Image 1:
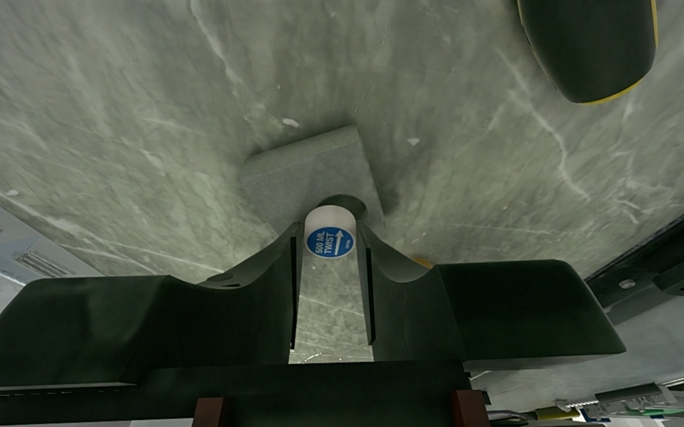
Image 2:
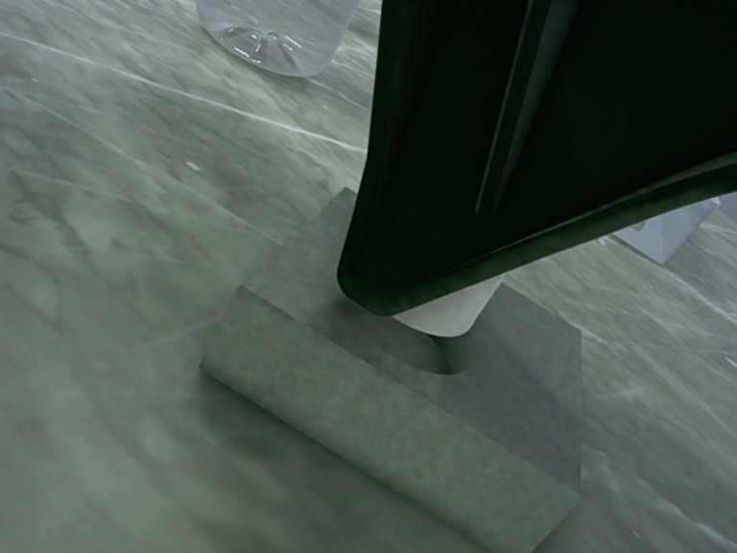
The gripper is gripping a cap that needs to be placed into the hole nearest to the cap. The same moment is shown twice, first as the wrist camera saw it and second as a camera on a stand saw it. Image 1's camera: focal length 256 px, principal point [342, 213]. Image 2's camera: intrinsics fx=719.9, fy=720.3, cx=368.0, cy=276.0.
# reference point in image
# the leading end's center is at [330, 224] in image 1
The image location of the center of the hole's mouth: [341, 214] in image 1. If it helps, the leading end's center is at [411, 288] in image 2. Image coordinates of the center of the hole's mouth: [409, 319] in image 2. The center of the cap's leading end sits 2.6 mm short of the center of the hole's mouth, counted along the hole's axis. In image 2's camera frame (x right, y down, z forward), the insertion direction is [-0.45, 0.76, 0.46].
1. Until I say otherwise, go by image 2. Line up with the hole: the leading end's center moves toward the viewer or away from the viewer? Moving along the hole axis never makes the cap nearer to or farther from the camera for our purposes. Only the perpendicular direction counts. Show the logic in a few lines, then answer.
Image 2: leading end at [411, 288], hole at [409, 319]
Image 1: leading end at [330, 224], hole at [341, 214]
Let g be the gap along the axis, d the offset away from image 2's camera, and s the offset to the right in image 2
s ≈ -3.1 mm
In image 2 it looks 5.9 mm out along the axis: 0.88 g + 0.48 d + 0.01 s = 5.9
In image 1 it looks -6.5 mm across the axis (right is positive): -0.97 d - 0.25 s = -6.5
Solving: g = 2.6 mm, d = 7.5 mm
So: Toward
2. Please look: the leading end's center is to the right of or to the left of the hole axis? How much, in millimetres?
Left, 3.1 mm
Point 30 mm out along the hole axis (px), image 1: [342, 255]
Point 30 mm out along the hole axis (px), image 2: [486, 201]
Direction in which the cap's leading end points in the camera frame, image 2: [-0.45, 0.75, 0.48]
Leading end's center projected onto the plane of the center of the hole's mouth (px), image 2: [405, 297]
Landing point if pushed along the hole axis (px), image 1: [330, 221]
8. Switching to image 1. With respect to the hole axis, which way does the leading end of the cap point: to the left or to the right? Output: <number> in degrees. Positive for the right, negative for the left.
-1
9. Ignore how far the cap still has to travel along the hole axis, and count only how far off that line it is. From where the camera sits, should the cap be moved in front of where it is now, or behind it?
in front
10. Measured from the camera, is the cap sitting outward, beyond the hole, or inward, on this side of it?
Outward
